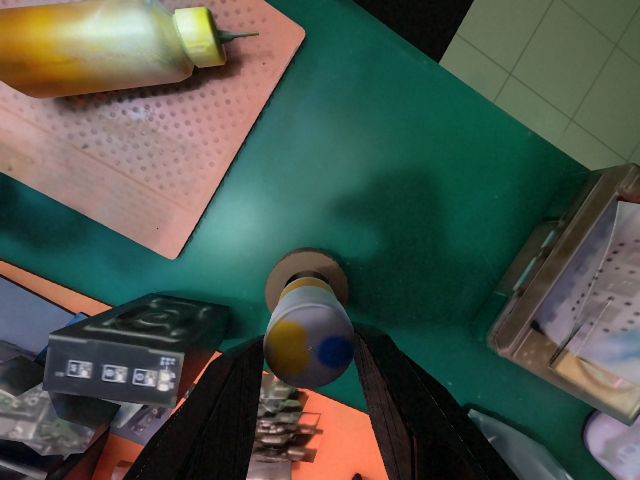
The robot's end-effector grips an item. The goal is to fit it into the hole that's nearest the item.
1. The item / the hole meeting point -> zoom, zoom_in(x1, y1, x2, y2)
zoom_in(210, 240, 380, 410)
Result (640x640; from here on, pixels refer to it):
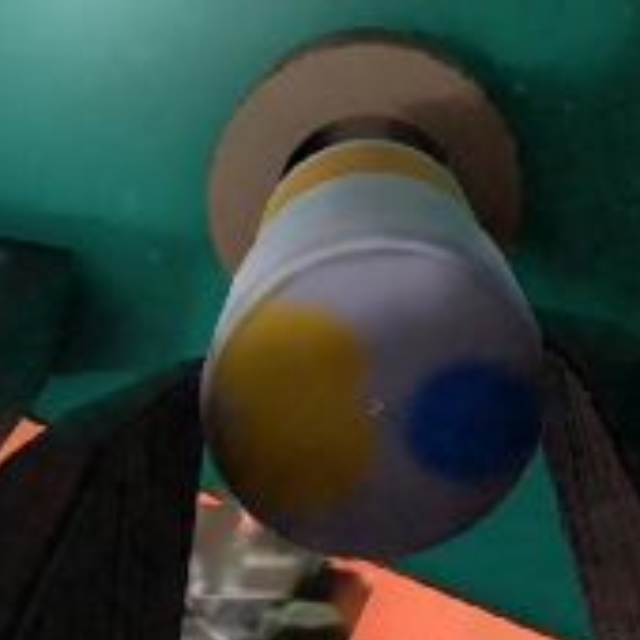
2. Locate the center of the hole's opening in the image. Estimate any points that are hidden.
(366,199)
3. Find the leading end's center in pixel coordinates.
(367,238)
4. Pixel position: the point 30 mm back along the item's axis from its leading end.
(369,353)
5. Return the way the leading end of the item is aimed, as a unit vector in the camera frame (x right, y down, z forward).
[-0.07, -0.07, 0.99]
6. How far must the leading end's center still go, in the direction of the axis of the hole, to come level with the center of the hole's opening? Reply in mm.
25.0 mm
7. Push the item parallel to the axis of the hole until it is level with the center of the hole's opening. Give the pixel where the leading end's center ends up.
(366,180)
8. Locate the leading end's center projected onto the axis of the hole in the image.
(367,262)
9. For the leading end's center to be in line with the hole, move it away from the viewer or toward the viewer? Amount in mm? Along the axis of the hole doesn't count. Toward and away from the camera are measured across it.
away, 3.7 mm
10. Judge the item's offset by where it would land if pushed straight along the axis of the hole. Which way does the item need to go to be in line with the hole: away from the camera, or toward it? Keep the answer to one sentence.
It needs to go away from the camera.
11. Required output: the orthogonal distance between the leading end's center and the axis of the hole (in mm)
3.7 mm
